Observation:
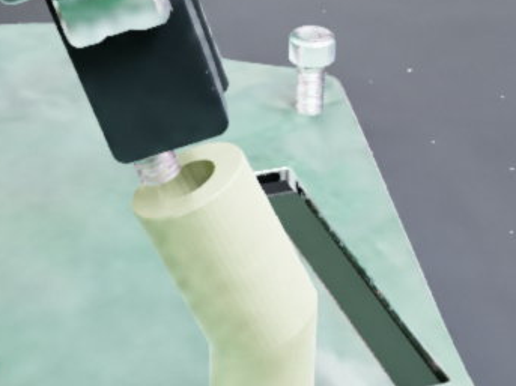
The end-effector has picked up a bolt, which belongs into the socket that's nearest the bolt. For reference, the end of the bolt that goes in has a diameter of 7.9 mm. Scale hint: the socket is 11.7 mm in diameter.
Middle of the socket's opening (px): (186, 179)
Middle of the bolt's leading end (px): (161, 173)
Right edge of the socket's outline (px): (214, 163)
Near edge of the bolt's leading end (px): (165, 182)
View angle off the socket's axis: 63.9°
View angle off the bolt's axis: 63.5°
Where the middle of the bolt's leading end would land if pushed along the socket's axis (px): (169, 187)
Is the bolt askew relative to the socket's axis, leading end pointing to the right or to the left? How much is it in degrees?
Left, 5.1°
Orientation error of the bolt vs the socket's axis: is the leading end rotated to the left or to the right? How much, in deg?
Left, 5.1°
